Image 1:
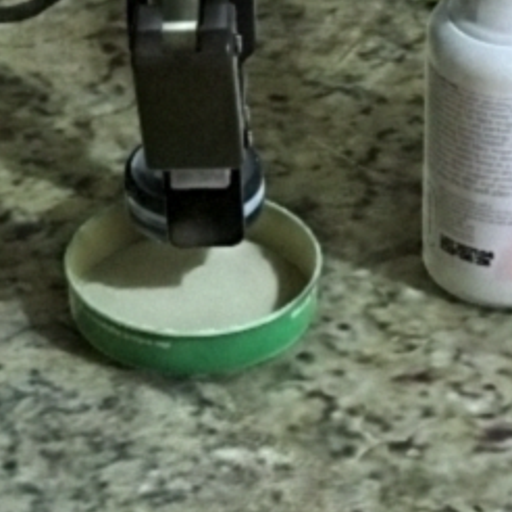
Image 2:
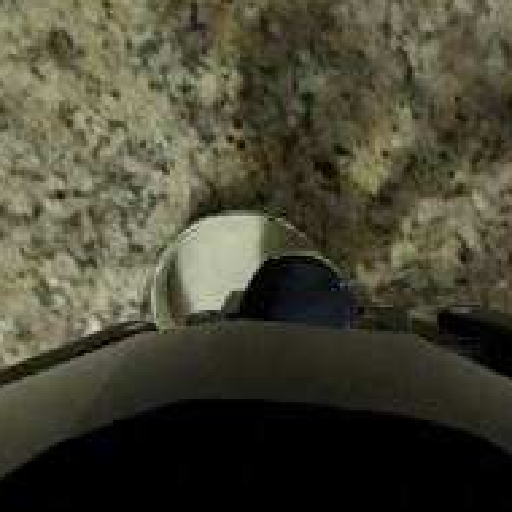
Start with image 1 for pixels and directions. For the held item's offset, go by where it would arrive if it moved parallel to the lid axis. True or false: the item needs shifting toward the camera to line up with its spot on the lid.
True

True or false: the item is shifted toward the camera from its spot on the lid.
False

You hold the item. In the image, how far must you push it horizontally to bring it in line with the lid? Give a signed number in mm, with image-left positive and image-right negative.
+1.0 mm

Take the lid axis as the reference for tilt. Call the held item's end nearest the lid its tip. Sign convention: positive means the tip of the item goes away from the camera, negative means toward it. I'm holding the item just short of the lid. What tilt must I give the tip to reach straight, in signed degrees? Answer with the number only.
-4
